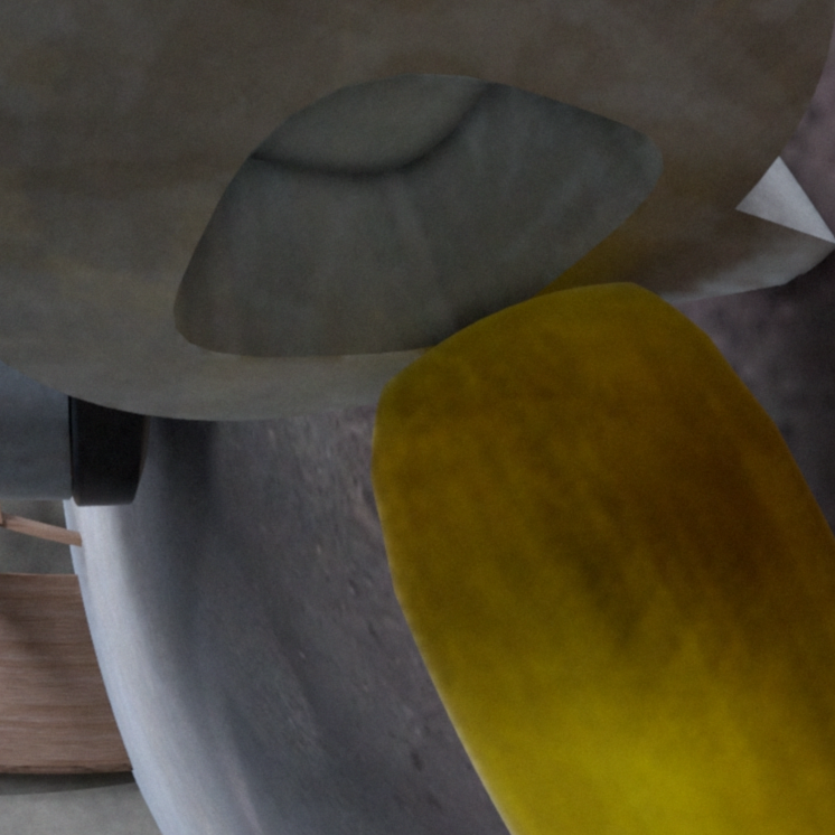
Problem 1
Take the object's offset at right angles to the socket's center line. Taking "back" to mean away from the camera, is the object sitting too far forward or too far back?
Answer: too far back

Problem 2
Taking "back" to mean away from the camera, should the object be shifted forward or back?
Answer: forward

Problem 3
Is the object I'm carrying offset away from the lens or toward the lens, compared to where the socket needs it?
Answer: It's offset away from the lens.

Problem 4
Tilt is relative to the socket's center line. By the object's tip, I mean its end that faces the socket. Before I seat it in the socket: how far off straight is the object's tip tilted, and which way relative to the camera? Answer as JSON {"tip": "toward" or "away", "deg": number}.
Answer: {"tip": "toward", "deg": 4}

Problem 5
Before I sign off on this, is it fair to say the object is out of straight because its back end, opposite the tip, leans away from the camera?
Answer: Yes

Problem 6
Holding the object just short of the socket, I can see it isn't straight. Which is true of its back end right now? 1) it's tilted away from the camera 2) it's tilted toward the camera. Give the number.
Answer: 1

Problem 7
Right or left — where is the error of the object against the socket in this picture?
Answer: Right
